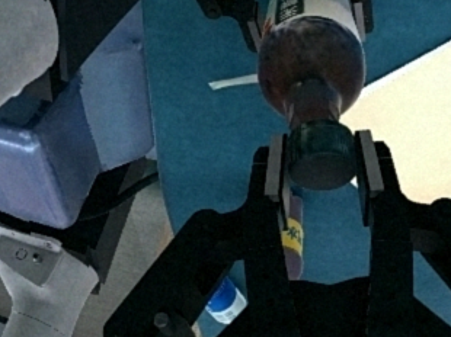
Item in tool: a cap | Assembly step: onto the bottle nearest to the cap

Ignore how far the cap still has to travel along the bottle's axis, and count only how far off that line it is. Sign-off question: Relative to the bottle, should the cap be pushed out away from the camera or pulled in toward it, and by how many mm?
Out away from the camera, 4 mm

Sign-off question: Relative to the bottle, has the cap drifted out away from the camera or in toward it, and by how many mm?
In toward the camera, 4 mm

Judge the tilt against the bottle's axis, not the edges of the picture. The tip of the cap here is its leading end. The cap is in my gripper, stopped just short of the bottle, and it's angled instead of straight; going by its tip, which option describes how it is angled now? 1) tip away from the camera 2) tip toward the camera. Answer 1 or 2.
2

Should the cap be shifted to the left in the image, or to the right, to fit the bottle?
It should be shifted to the left.

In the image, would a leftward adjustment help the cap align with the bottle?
Yes

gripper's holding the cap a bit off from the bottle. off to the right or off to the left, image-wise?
to the right
